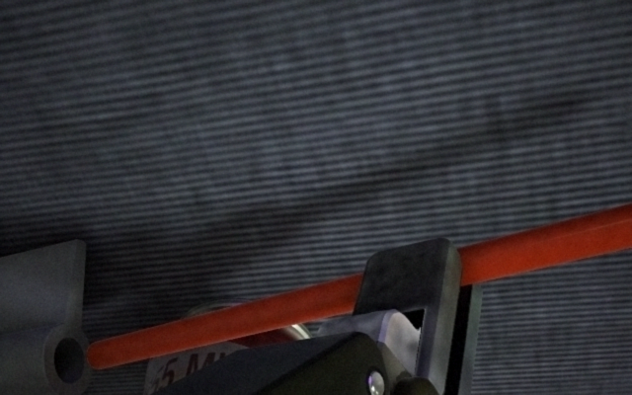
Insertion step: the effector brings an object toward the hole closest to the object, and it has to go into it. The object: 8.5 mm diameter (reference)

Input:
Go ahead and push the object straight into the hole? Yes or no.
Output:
No. Swing the object's back end 2 degrees toward the bottom of the picture and 13 degrees further from the camera, pivoting on its leading end. Move the object 2.2 mm nearer to the camera. Then slide it straight in.
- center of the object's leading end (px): (97, 355)
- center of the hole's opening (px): (69, 360)
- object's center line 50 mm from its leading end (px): (222, 325)
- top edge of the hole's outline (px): (67, 337)
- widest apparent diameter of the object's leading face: 28 px
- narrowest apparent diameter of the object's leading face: 22 px
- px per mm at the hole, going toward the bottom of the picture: 3.3
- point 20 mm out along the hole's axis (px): (125, 350)
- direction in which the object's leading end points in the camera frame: [-0.83, 0.28, 0.48]
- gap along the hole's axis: 8.5 mm
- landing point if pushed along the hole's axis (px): (74, 359)
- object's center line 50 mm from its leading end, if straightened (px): (244, 329)
